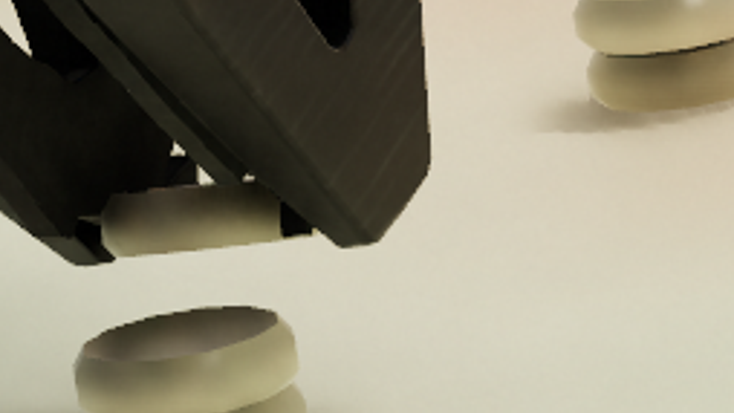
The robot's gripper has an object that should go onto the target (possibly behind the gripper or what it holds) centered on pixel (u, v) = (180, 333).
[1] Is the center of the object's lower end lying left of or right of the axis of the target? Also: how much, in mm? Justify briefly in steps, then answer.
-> Bottom at (218, 246), target at (180, 333)
Gap along the axis ≈ 4.4 mm
Pushed straight on, it lands at (228, 304)
Its miss has a component of 51.8 px right
Scale that way ≈ 14.04 px/mm
Offset = 51.8 / 14.04 = 3.7 mm
So: 3.7 mm right

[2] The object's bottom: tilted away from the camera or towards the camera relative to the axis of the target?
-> Towards

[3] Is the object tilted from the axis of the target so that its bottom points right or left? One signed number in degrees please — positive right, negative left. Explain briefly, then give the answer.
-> Bottom at (218, 246)
10 mm back along its center line: (203, 107)
If it were straight, that would be at (195, 111)
The difference has a component of 8.2 px right
At about 14.02 px/mm, that's 8.2 / 14.02 = 0.6 mm
Its upper end leans asin(0.6 / 10) = 3° that way, so its bottom points left
So: -3

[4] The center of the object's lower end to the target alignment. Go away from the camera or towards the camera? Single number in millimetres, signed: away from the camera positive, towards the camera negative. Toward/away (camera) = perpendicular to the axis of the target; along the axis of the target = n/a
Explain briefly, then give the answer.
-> Bottom at (218, 246), target at (180, 333)
Gap along the axis ≈ 4.4 mm
Pushed straight on, it lands at (228, 304)
Its miss has a component of 20.5 px away from the camera
Scale that way ≈ 3.19 px/mm
Offset = 20.5 / 3.19 = 6.4 mm
So: -6.4
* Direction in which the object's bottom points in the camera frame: [0.11, 0.99, 0.04]
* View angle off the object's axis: 89 deg
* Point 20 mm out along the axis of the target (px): (134, 60)
